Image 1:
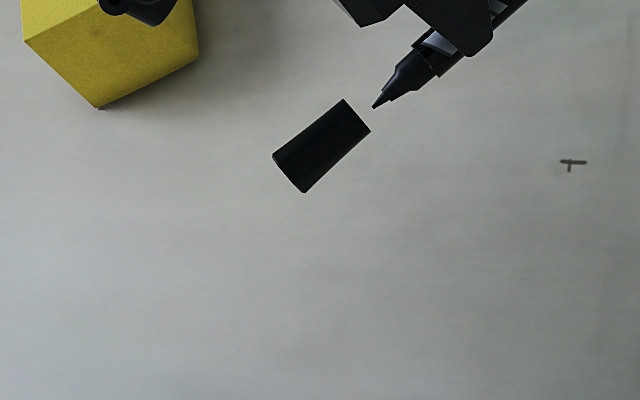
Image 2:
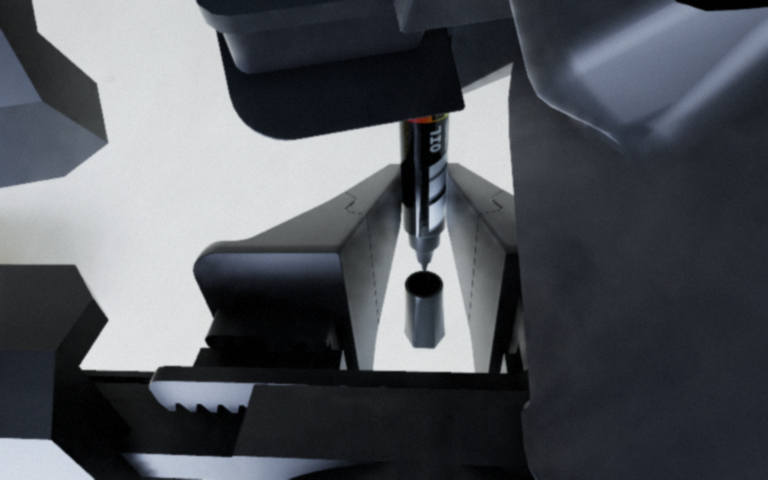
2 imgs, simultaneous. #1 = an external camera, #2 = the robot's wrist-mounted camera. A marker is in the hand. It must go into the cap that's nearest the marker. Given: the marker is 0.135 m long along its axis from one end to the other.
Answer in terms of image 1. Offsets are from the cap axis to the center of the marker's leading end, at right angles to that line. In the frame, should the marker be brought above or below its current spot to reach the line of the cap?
Above

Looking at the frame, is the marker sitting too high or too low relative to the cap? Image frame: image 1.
Too low

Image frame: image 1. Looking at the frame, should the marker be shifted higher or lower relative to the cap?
Higher
